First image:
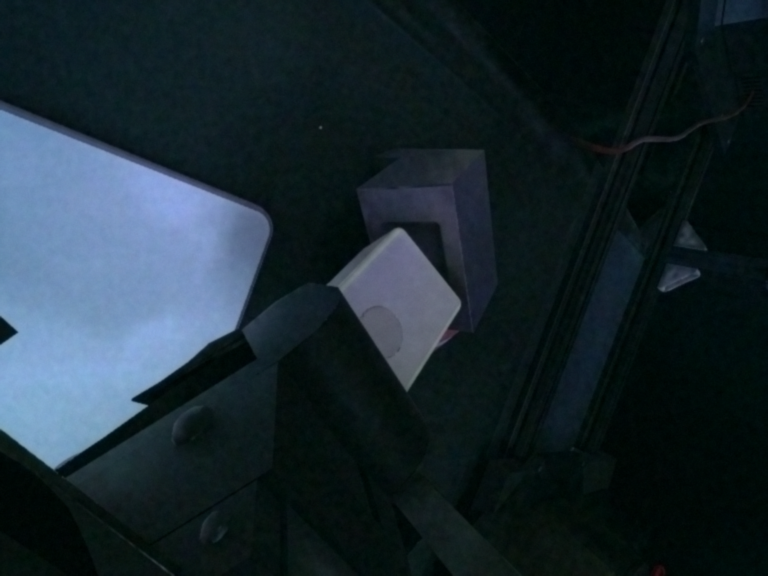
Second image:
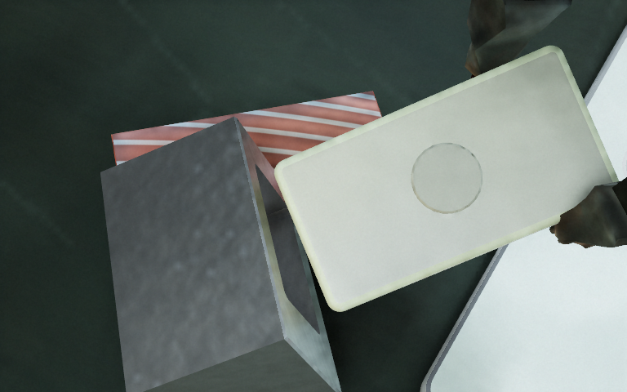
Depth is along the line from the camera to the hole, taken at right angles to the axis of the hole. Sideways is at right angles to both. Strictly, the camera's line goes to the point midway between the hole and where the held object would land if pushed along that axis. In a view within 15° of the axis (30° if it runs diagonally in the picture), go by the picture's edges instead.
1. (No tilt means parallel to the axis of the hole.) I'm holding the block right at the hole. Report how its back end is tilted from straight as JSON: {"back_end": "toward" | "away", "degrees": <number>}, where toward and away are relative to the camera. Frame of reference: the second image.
{"back_end": "away", "degrees": 8}

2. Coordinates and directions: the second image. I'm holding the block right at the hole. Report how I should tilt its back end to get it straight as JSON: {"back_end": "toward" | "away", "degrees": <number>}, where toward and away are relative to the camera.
{"back_end": "toward", "degrees": 8}

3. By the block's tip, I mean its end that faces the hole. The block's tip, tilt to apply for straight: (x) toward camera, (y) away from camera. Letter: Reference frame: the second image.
y
